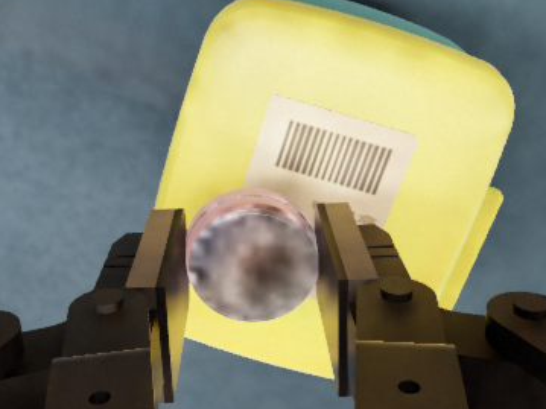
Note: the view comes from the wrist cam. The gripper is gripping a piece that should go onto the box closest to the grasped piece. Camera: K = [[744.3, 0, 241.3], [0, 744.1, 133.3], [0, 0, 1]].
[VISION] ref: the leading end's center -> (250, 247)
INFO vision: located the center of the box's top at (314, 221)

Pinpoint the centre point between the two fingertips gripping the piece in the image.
(251, 261)
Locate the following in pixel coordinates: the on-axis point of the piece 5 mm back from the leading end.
(250, 259)
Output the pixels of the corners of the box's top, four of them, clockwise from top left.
(232, 34), (499, 113), (383, 379), (152, 314)
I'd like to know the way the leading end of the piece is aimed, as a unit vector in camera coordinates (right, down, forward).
[0.00, -0.34, 0.94]
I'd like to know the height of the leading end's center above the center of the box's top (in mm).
11.8 mm
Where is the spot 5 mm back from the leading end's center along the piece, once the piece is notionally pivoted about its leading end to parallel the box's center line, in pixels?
(249, 259)
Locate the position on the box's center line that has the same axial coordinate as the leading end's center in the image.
(315, 246)
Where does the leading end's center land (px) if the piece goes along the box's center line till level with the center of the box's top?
(253, 221)
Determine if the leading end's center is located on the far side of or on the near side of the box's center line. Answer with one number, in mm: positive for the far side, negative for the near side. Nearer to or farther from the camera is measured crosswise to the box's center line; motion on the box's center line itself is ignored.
+1.0
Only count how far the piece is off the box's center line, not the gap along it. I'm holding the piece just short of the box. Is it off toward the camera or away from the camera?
It's off away from the camera.
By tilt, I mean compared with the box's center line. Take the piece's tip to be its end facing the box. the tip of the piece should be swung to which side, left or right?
right
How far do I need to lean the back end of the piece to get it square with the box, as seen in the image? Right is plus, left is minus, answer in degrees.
-4°
